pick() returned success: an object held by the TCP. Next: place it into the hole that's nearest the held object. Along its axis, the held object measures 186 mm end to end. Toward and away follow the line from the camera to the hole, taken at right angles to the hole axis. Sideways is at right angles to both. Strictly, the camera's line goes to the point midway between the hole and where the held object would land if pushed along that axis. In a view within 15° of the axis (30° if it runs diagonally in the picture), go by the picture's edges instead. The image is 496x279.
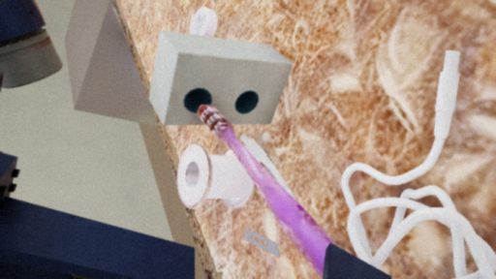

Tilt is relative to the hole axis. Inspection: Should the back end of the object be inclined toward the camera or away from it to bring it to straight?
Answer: The back end should be inclined 2° toward the camera.
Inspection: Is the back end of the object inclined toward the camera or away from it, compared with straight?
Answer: The back end is inclined 2° away from the camera.
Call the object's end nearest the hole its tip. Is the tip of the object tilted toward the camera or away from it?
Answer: toward
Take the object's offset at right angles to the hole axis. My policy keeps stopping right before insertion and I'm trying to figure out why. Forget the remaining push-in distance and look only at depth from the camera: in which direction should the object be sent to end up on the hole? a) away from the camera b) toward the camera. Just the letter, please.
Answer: b
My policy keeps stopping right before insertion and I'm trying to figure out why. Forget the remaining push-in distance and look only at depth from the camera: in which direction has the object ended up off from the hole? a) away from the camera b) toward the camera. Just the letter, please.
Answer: a
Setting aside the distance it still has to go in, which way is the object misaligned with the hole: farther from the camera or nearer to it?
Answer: Farther
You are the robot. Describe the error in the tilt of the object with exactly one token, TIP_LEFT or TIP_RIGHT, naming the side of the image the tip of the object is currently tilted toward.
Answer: TIP_LEFT
